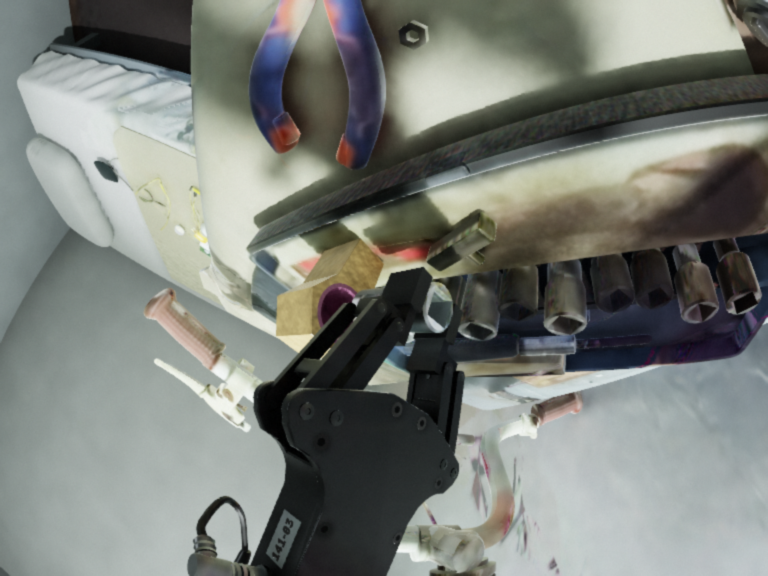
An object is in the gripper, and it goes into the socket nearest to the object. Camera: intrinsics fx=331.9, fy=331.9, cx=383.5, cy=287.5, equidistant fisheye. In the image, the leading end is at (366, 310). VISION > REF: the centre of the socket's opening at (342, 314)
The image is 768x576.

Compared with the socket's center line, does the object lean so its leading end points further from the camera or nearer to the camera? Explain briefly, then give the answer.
Leading end at (366, 310)
30 mm back along its center line: (412, 308)
If it were straight, that would be at (414, 303)
The difference has a component of 2.6 px nearer to the camera
At about 1.37 px/mm, that's 2.6 / 1.37 = 1.9 mm
Its rear end leans asin(1.9 / 30) = 4° that way, so its leading end points further from the camera
Answer: further
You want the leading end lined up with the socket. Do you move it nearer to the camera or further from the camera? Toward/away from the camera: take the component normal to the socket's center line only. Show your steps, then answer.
Leading end at (366, 310), socket at (342, 314)
Gap along the axis ≈ 7.3 mm
Pushed straight in, it lands at (356, 311)
Its miss has a component of 13.6 px further from the camera
Scale that way ≈ 1.47 px/mm
Offset = 13.6 / 1.47 = 9.3 mm
Answer: nearer
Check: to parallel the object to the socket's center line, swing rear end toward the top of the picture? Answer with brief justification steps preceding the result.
Leading end at (366, 310)
30 mm back along its center line: (412, 308)
If it were straight, that would be at (414, 303)
The difference has a component of 4.7 px toward the bottom of the picture
At about 2.29 px/mm, that's 4.7 / 2.29 = 2.1 mm
Its rear end leans asin(2.1 / 30) = 4° that way, so its leading end points toward the top of the picture
Answer: yes
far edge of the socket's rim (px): (361, 311)
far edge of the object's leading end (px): (380, 308)
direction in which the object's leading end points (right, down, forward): [-0.70, 0.07, 0.71]
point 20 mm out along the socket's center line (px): (371, 310)
